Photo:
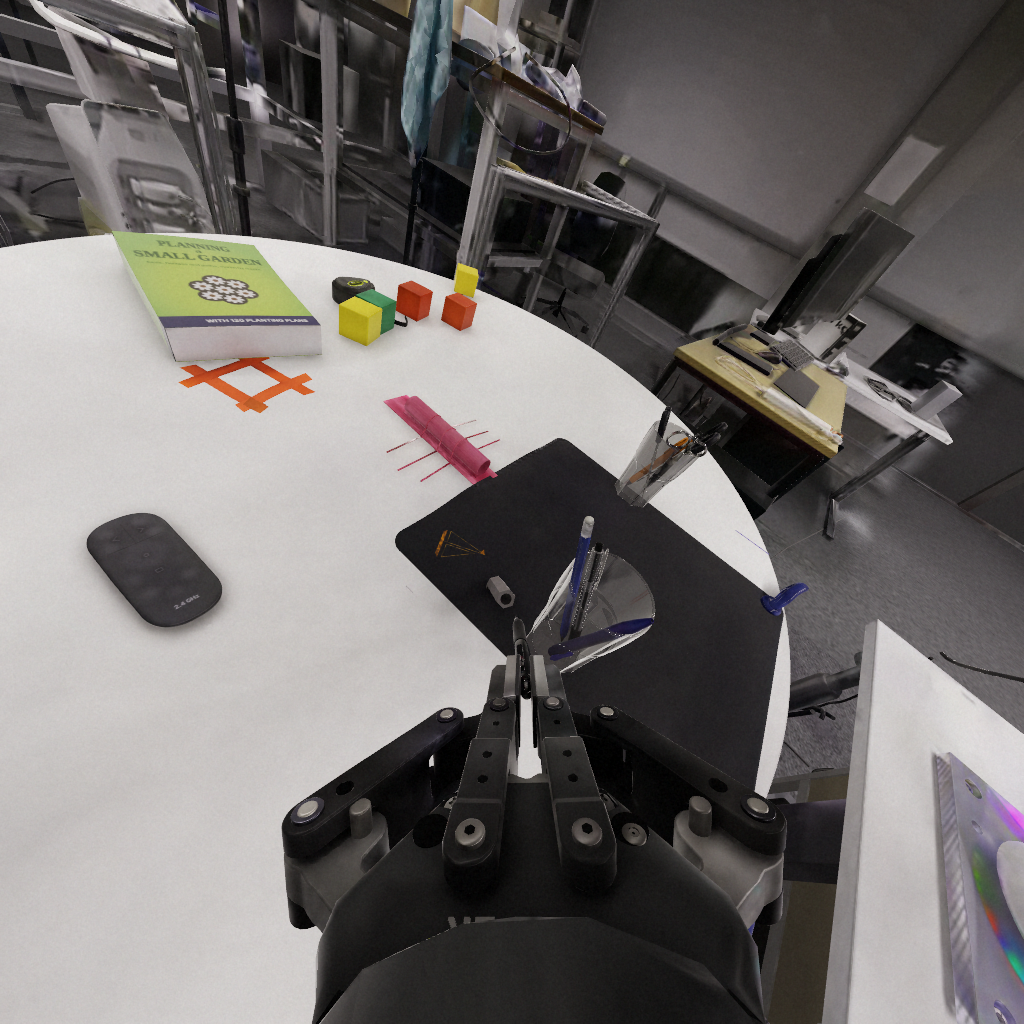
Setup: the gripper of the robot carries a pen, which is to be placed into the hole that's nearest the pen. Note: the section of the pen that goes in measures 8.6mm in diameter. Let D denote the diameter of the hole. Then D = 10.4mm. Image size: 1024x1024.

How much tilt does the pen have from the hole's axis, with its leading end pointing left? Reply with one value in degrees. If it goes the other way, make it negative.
-11

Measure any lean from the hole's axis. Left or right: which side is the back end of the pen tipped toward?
Left

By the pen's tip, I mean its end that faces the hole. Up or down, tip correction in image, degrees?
Up 3°

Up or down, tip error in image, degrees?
Down 3°

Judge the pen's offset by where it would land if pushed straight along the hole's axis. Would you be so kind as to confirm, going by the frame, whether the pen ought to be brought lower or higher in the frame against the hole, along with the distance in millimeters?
Higher, 2.5 mm

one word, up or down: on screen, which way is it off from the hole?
down

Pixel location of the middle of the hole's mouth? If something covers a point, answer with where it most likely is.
(506, 599)

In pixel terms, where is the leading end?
(517, 615)

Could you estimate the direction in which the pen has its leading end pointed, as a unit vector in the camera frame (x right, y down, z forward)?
[-0.02, 0.01, 1.00]

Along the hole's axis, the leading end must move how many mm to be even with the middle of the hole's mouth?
Hard to tell at this size: about 12 to 48 mm. A closer look would help.

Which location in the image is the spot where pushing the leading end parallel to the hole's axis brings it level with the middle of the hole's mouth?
(507, 601)

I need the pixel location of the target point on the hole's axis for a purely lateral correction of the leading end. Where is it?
(515, 612)

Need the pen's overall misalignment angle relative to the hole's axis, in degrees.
11°
